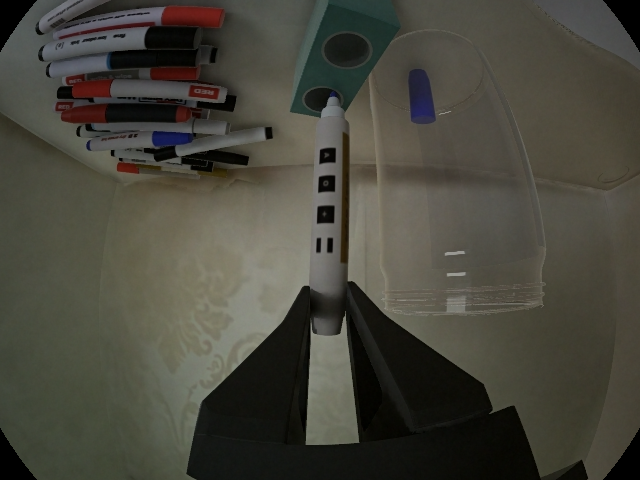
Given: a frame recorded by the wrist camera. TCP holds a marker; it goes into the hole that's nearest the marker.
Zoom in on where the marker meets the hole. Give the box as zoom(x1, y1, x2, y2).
zoom(250, 50, 430, 230)
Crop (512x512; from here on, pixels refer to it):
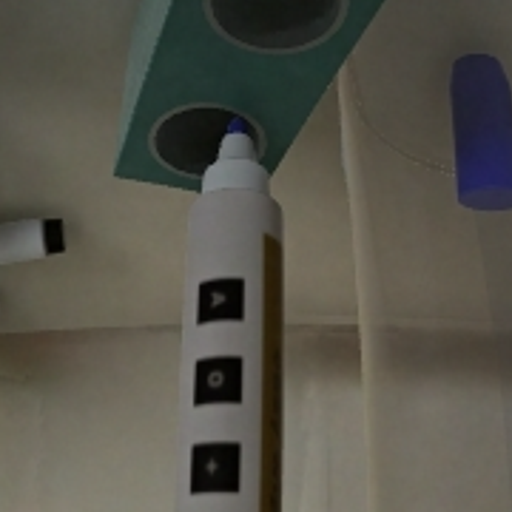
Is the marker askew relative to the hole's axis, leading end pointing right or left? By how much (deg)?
right, 1 degree
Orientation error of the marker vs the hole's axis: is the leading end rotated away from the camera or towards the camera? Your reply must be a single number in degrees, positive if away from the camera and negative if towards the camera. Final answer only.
-4
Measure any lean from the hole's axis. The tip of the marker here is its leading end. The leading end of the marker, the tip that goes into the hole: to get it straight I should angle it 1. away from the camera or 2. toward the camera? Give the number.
1
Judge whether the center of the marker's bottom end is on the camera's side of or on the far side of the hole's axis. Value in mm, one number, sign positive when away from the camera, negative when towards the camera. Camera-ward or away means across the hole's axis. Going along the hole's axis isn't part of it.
-8
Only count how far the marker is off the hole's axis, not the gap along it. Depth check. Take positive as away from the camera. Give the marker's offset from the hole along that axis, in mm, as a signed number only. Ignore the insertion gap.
-8
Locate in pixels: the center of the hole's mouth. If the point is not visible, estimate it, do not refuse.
(207,143)
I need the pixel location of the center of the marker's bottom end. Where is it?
(237,119)
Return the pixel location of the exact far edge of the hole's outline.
(207,175)
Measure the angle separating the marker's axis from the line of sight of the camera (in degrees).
49 degrees
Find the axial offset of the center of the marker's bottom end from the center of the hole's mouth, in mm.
0 mm
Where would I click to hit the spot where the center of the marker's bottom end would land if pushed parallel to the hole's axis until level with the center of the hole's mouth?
(237,118)
